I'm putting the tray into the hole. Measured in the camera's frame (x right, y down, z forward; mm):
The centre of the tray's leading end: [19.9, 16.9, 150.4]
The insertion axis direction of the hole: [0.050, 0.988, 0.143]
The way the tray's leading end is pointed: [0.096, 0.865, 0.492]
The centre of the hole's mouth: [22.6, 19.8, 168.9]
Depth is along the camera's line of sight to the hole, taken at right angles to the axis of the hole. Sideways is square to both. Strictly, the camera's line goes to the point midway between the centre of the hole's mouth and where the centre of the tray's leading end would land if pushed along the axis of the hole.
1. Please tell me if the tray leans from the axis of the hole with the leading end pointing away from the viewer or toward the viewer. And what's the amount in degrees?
away, 21.5 degrees
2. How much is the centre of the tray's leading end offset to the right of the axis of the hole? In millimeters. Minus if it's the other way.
-0.3
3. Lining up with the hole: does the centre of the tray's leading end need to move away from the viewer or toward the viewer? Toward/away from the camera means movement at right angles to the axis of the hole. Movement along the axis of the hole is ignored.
away
